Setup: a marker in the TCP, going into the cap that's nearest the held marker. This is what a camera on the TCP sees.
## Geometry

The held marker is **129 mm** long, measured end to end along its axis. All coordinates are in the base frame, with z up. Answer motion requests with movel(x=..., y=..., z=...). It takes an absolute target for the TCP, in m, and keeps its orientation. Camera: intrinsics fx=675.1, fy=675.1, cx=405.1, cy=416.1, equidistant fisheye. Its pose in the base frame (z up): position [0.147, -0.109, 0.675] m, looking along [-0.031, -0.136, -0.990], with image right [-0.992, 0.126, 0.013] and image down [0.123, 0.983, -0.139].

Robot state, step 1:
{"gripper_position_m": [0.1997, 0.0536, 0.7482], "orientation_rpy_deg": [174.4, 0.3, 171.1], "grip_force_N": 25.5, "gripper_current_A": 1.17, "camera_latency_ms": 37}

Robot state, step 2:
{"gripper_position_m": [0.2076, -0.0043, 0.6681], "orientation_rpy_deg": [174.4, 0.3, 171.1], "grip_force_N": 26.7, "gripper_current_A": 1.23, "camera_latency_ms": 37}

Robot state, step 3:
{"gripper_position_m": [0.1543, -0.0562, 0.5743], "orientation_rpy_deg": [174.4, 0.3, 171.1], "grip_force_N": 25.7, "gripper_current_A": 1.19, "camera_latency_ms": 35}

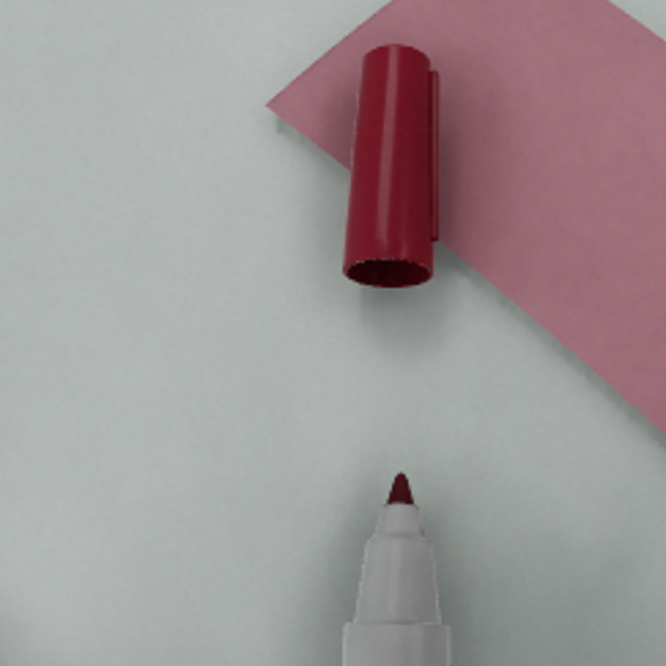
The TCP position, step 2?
[0.2076, -0.0043, 0.6681]
